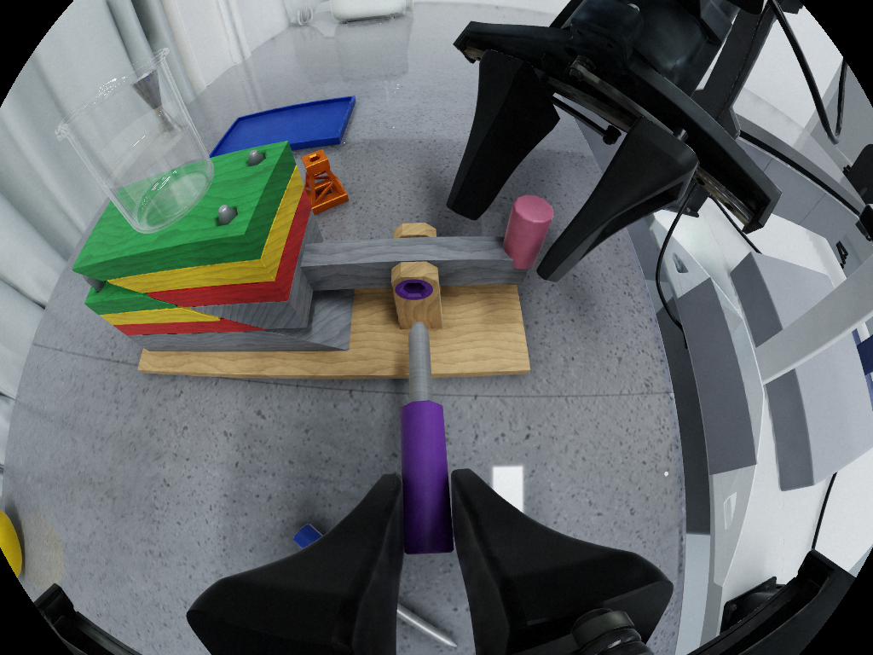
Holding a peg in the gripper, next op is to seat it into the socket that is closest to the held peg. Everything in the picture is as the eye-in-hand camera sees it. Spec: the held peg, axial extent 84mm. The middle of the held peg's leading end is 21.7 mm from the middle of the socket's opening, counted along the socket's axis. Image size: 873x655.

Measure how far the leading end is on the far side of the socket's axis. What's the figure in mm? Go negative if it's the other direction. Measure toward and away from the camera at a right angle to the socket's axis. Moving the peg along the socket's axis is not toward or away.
-8.1

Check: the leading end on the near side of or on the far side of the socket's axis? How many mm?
near side, 8.1 mm

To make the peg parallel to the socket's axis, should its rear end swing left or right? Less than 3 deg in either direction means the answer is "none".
none

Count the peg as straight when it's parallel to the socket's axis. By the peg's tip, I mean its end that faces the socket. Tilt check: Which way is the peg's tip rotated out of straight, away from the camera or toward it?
The tip is rotated 11° away from the camera.

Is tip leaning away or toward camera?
away
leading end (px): (418, 324)
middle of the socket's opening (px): (414, 289)
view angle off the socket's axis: 57 deg
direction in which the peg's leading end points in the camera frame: [-0.06, -0.79, 0.61]
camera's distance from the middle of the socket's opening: 15.1 cm
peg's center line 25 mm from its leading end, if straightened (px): (419, 385)
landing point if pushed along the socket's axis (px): (418, 279)
